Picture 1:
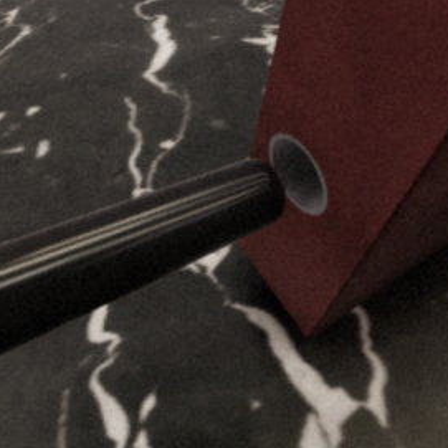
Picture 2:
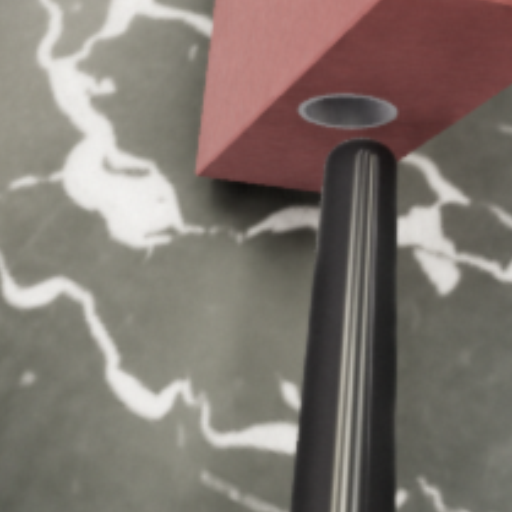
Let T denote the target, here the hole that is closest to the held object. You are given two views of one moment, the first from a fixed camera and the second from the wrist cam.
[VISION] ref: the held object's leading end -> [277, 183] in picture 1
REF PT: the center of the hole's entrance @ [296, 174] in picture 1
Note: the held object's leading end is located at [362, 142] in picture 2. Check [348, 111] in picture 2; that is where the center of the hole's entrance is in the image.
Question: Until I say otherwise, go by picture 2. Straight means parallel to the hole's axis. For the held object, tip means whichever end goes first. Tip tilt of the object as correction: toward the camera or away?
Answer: As correction, the tip should be tilted 7.2° toward the camera.

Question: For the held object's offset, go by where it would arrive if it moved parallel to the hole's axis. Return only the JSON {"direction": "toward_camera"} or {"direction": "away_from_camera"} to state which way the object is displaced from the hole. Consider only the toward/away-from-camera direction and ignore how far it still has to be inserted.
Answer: {"direction": "toward_camera"}

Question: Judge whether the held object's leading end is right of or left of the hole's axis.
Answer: right

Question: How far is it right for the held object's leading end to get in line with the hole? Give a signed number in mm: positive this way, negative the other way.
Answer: -2.0

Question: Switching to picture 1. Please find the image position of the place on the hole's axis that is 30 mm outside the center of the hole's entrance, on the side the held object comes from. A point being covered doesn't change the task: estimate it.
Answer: [101, 281]

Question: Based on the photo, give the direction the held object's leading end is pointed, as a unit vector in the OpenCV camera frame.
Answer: [0.85, -0.30, 0.43]

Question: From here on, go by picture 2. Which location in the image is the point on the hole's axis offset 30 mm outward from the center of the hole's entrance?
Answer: [335, 358]

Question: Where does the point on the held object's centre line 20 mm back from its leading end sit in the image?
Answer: [354, 302]

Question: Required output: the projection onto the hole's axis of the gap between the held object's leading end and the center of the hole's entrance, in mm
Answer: 4.7

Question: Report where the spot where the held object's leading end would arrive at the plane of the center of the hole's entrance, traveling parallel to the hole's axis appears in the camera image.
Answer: [364, 106]

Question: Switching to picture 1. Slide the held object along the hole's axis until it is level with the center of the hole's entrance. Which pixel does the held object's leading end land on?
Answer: [305, 168]

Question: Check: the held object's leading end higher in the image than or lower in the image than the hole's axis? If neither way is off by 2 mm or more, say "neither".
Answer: neither
